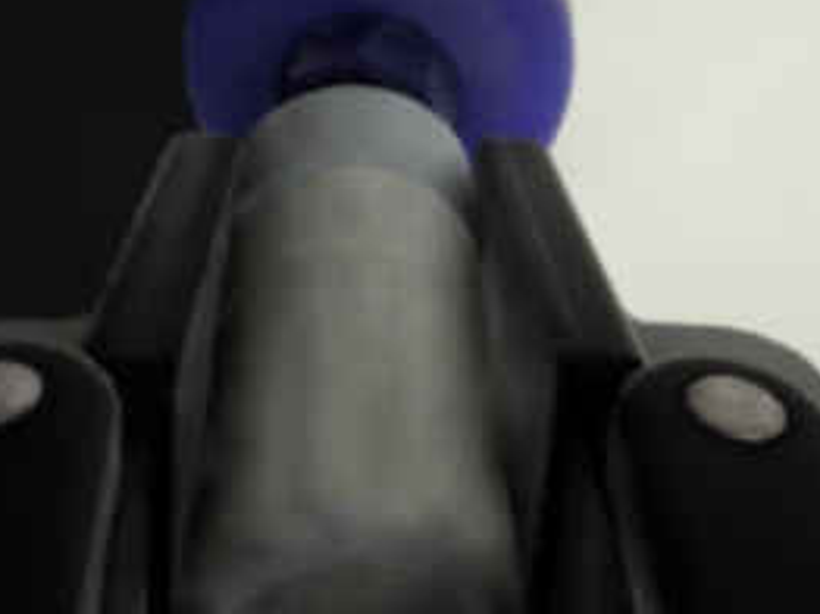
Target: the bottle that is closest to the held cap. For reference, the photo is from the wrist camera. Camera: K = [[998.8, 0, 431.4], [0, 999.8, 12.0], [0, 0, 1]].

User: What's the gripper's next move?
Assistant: Swing the held cap's back end 7° to the left and 3° away from the viewer, pivoting on its leading end. Move the held cap 1 mm to the left and 3 mm toward the viewer. Then push it straight on.
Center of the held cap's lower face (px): [351, 198]
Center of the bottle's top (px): [353, 145]
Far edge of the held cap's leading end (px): [321, 303]
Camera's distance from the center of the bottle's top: 10.5 cm
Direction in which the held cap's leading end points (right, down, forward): [-0.08, -0.31, 0.95]
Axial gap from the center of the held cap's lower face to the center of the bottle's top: 4 mm
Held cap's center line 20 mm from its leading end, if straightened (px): [317, 321]
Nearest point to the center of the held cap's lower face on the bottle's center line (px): [346, 165]
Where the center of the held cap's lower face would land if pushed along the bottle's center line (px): [357, 177]
